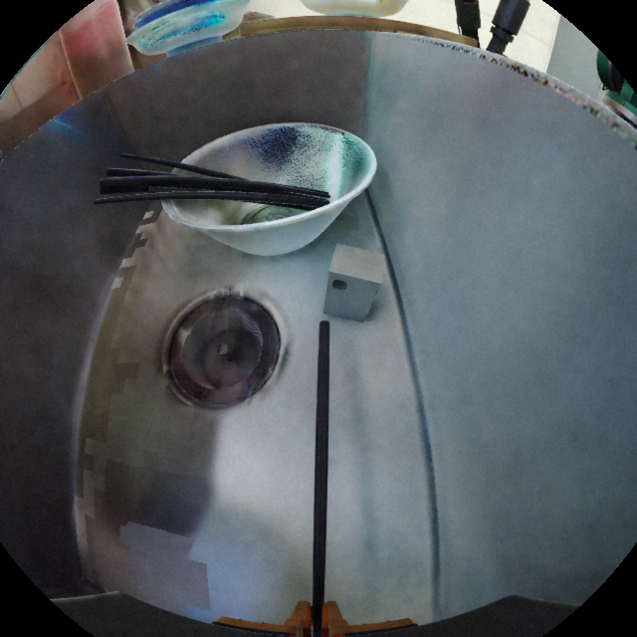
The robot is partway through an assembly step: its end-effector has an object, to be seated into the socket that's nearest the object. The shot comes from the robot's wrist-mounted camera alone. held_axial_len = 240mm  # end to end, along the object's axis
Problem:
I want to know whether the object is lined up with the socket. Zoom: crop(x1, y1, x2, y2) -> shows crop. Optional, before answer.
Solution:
crop(280, 270, 380, 370)
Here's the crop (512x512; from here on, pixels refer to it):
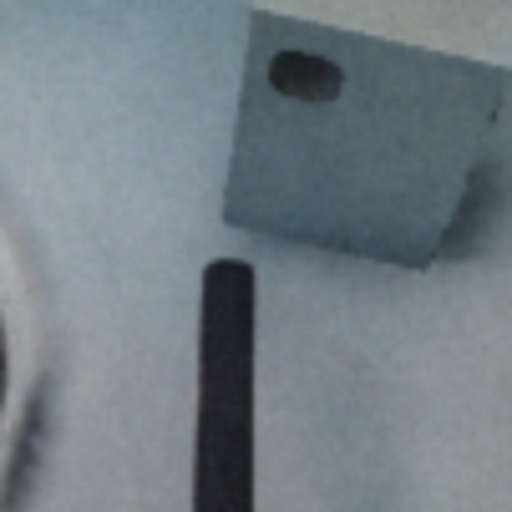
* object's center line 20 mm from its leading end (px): (226, 400)
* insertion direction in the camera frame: [0.23, -0.85, 0.47]
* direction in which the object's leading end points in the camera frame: [0.02, -0.80, 0.60]
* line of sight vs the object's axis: 54 degrees
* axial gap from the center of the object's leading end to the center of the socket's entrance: 27.3 mm
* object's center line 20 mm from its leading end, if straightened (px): (193, 406)
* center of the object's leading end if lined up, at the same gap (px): (265, 245)
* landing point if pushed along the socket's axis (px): (269, 110)
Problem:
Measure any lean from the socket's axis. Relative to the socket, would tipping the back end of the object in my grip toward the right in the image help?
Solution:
No
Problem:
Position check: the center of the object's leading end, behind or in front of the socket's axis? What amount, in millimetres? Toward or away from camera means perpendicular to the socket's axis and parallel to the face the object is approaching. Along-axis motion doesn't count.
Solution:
10.0 mm behind
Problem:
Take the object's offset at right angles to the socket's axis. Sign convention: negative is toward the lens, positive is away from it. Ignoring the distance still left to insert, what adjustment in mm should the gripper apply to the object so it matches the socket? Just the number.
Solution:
-10.0
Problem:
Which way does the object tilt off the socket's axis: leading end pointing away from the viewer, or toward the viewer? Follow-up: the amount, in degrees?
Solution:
9 degrees away
